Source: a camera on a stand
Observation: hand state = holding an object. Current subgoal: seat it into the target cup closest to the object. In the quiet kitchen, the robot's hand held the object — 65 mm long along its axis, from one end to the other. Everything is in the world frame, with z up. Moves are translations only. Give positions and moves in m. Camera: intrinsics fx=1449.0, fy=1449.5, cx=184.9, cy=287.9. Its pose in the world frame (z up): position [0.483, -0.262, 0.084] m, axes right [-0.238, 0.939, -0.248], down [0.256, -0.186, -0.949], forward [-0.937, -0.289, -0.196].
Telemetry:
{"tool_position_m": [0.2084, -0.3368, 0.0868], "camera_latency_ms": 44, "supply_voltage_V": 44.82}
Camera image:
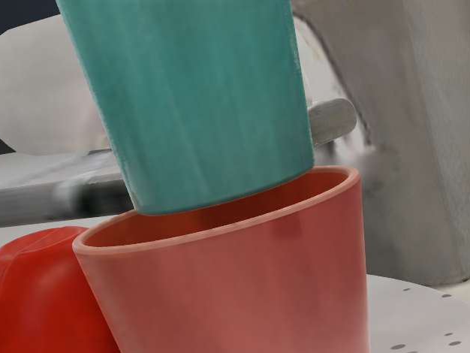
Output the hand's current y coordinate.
-0.3368
